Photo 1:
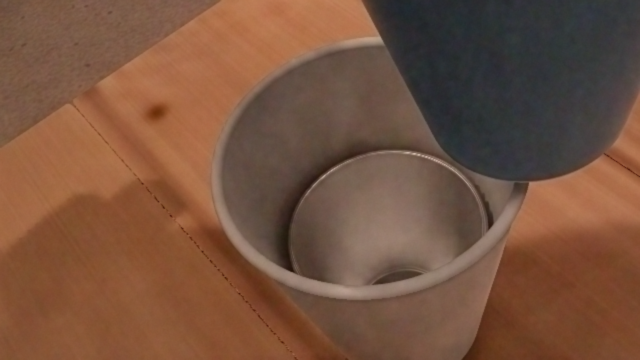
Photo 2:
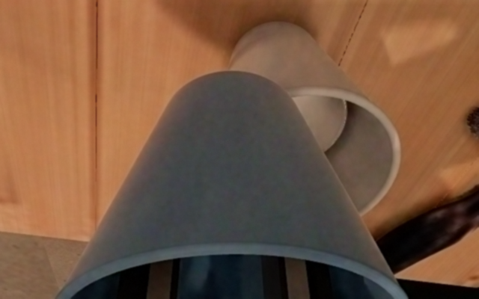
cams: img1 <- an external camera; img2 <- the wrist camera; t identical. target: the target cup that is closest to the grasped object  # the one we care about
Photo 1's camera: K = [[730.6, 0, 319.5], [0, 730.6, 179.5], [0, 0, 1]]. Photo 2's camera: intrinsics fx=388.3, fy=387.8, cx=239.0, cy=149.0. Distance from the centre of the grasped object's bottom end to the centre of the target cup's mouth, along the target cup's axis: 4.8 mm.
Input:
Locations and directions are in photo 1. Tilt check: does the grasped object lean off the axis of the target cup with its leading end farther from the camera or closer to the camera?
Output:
closer
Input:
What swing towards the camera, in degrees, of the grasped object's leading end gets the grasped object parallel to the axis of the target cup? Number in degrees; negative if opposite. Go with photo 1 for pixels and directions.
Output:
-3
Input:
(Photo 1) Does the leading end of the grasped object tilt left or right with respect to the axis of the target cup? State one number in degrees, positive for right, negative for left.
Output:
2
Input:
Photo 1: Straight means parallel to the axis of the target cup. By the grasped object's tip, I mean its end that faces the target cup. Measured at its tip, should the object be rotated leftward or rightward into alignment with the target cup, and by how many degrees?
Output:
Leftward, 2°
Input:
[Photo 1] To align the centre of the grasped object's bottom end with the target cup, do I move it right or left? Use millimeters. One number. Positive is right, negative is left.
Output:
-45.3
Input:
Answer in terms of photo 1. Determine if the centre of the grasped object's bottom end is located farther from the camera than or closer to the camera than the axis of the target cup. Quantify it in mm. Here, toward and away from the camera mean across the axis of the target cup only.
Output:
farther, 2.0 mm
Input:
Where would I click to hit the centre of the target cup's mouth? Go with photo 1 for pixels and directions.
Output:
(363, 149)
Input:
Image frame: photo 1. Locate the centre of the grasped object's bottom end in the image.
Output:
(525, 111)
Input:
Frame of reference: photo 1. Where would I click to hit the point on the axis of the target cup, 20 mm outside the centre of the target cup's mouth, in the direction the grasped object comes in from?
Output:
(351, 103)
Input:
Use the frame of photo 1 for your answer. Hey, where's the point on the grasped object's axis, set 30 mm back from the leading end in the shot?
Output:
(521, 26)
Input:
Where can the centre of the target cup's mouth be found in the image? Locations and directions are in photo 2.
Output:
(297, 177)
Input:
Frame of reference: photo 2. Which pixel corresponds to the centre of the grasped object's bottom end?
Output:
(231, 124)
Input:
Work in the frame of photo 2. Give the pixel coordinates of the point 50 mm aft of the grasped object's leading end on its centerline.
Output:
(231, 235)
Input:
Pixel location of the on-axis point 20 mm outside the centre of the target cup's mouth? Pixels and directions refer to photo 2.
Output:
(303, 211)
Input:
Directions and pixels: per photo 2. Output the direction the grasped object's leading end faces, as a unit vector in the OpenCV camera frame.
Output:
[-0.01, -0.70, 0.72]
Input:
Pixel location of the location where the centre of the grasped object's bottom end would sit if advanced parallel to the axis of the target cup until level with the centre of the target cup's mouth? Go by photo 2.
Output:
(231, 117)
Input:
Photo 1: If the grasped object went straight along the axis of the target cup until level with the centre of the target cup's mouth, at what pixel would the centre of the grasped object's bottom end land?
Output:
(525, 122)
